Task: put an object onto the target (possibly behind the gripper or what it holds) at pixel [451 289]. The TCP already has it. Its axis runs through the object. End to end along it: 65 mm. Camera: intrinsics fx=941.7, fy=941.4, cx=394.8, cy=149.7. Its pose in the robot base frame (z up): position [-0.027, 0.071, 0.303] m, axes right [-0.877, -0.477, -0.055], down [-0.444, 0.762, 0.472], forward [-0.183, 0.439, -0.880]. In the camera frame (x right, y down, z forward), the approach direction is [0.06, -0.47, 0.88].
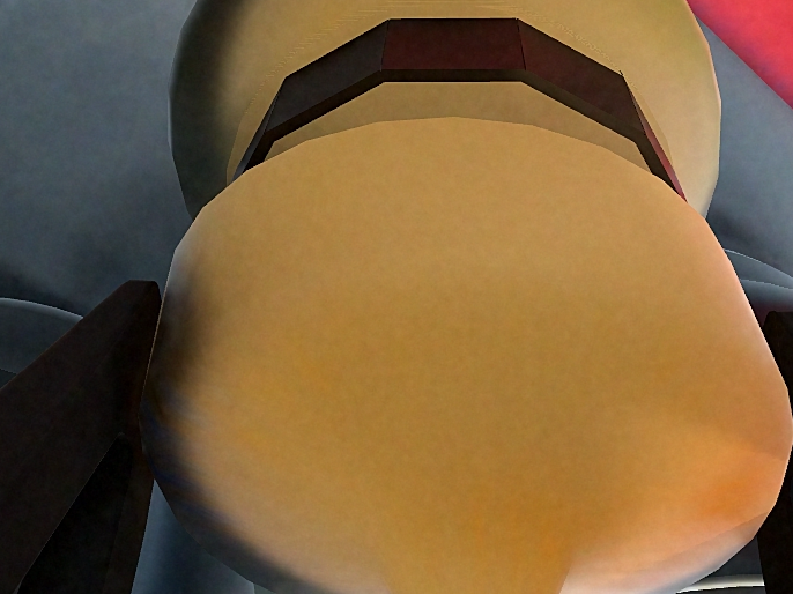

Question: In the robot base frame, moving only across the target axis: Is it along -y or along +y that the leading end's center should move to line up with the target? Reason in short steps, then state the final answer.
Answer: Move right ≈ 0.1 mm, along [-0.87, -0.50, 0.00]
Move to the far side ≈ -2.3 mm, along [-0.50, 0.87, 0.00]
y: 0.1 × -0.5 + -2.3 × 0.87 = -2.1 mm
So: -y
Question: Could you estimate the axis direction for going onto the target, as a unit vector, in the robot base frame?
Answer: [0.00, 0.00, -1.00]
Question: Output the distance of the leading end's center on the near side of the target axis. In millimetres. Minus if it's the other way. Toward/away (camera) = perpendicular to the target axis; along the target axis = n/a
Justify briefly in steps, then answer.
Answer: Leading end at (449, 342), target at (451, 289)
Gap along the axis ≈ 6.6 mm
Pushed straight on, it lands at (449, 305)
Its miss has a component of 16.0 px to the far side
Scale that way ≈ 7.08 px/mm
Offset = 16.0 / 7.08 = 2.3 mm
So: -2.3
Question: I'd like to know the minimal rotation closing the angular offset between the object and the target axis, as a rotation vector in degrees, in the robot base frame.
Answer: [9, 6, 0]
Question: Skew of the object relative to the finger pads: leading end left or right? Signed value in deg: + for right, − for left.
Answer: -1
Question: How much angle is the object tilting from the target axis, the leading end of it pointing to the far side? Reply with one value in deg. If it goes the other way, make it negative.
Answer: -11
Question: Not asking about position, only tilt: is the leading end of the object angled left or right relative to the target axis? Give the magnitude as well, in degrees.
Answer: Left, 1°
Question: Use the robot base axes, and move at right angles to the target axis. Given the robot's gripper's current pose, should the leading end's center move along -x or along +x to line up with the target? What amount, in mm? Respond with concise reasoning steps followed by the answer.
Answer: Move right ≈ 0.1 mm, along [-0.87, -0.50, 0.00]
Move to the far side ≈ -2.3 mm, along [-0.50, 0.87, 0.00]
x: 0.1 × -0.87 + -2.3 × -0.5 = 1.1 mm
So: +x, 1.1 mm
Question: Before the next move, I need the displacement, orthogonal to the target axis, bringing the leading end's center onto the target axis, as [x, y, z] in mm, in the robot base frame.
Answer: [1.0, -2.0, 0.0]
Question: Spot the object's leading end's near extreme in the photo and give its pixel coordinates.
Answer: (452, 114)
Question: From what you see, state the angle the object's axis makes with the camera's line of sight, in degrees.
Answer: 51°
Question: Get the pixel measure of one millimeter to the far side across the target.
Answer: 7.2
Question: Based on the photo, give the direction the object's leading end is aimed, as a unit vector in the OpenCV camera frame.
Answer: [0.03, -0.63, 0.77]
